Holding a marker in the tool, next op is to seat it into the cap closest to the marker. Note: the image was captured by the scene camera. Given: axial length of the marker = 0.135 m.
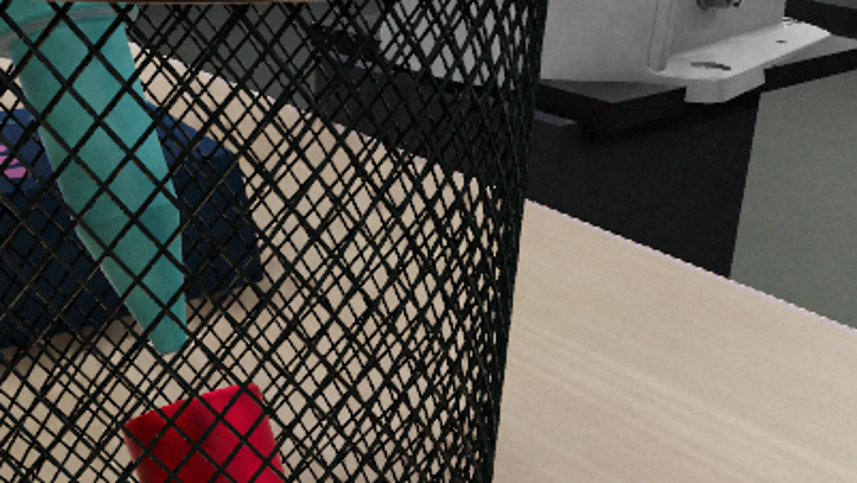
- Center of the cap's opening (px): (189,404)
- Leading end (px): (174,352)
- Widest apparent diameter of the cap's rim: 122 px
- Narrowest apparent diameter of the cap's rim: 11 px
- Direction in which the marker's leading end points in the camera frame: [0.30, 0.95, 0.11]
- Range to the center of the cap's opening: 14.3 cm
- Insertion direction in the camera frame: [0.32, 0.95, -0.05]
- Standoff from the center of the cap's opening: 5 mm
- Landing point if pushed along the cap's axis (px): (188,394)
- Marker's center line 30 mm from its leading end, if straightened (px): (88,92)

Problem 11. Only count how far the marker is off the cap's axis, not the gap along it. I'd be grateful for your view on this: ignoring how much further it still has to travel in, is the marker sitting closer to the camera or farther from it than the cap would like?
closer

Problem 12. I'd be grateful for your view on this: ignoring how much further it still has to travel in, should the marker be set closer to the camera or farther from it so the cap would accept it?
farther

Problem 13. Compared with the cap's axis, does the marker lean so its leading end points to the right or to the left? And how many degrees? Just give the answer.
Right, 1 degree

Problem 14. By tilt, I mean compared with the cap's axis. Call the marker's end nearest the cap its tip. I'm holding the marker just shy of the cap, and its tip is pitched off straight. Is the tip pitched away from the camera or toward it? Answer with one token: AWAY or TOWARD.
AWAY

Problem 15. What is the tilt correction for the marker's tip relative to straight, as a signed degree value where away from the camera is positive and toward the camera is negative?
-9°
